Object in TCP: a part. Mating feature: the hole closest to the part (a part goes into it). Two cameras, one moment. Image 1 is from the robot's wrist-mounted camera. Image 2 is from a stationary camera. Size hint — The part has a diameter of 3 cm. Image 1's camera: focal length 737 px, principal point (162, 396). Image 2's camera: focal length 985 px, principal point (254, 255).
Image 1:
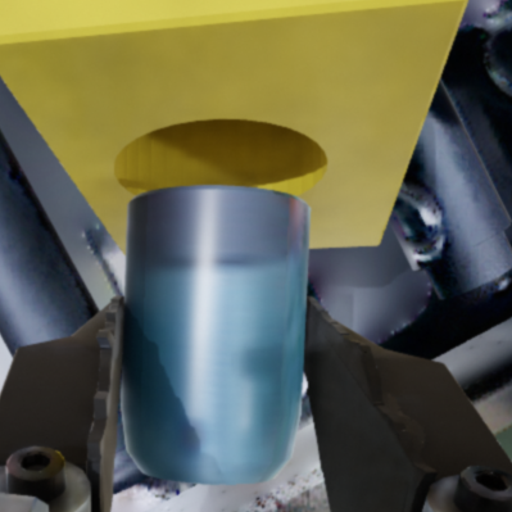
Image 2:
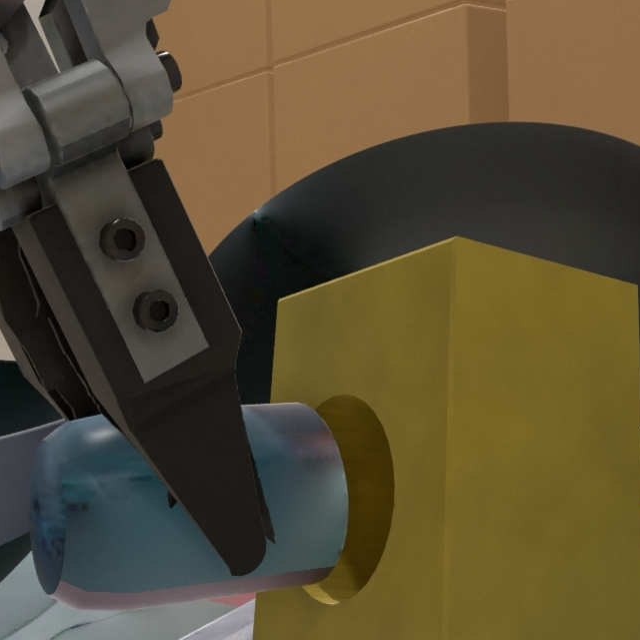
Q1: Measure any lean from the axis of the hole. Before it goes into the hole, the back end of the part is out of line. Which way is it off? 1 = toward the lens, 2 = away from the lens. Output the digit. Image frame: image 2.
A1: 2
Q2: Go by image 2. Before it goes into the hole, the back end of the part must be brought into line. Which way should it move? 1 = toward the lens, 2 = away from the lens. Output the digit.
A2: 1
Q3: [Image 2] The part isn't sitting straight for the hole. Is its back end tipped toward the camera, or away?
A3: Away
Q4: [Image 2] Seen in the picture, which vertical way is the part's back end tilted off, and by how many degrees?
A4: Down, 10°
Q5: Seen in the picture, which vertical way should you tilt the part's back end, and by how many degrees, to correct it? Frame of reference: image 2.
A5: Up, 10°
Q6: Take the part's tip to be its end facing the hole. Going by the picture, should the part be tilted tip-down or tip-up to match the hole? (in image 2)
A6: tip-down
